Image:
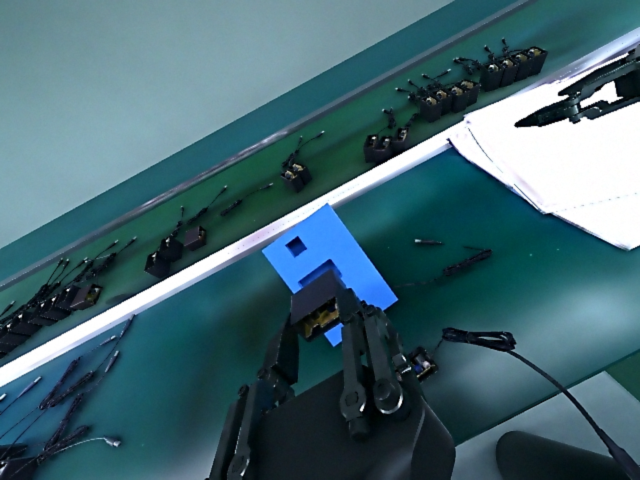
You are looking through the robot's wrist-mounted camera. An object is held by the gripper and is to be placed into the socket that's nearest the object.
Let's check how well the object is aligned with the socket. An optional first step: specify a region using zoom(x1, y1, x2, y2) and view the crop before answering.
zoom(260, 230, 360, 330)
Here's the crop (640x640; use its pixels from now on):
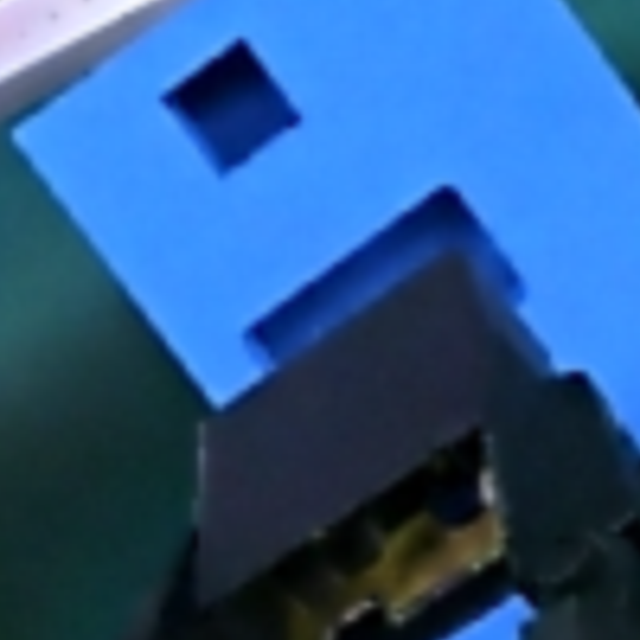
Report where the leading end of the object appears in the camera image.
(374, 385)
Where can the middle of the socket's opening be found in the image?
(385, 315)
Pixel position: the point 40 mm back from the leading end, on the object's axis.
(405, 572)
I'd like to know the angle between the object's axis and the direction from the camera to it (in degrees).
35.6 degrees
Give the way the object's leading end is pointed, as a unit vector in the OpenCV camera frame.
[-0.11, -0.37, 0.92]
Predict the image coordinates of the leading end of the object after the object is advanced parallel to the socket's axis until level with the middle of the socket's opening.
(370, 308)
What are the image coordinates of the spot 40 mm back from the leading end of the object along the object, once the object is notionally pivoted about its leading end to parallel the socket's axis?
(377, 474)
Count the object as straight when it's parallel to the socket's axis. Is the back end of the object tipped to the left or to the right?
right
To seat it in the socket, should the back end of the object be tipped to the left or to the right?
left
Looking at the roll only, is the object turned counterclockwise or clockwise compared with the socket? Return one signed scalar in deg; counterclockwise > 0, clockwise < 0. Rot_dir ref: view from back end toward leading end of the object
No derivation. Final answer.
1.3
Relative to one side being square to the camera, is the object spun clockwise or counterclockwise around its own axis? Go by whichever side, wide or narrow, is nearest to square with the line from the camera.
counterclockwise
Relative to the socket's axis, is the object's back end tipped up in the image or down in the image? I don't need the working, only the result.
down
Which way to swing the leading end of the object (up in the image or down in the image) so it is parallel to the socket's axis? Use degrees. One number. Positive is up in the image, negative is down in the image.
-19.6
